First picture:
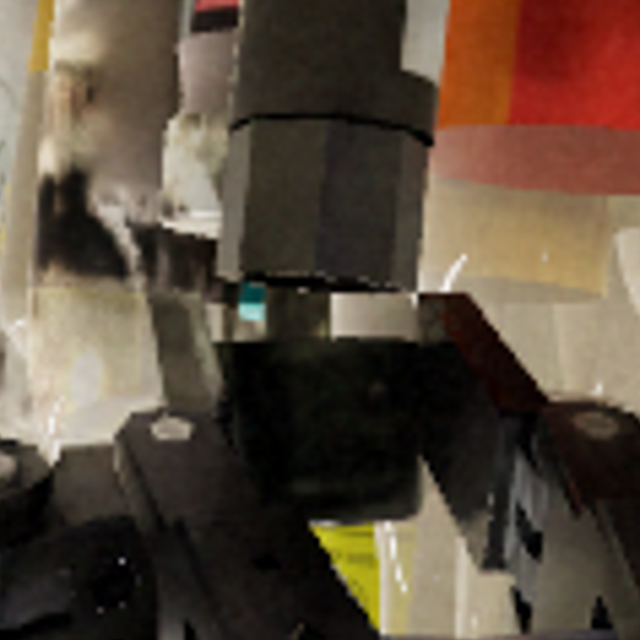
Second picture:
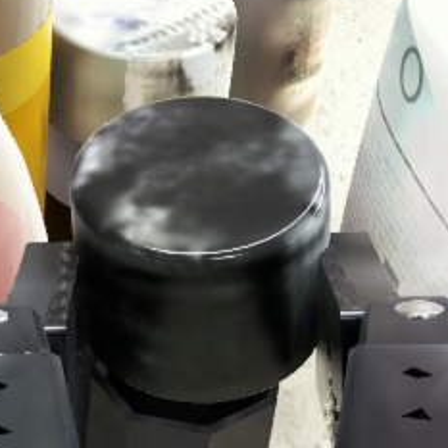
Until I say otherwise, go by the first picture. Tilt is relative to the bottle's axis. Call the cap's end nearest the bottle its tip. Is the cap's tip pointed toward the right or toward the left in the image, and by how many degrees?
Toward the left, 7°
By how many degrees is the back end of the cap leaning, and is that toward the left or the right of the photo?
7°, toward the right.
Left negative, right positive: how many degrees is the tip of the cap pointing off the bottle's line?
-7°
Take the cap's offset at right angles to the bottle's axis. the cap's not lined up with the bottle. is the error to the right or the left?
to the left
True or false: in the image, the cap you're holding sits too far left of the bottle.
True
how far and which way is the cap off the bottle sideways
2 mm left
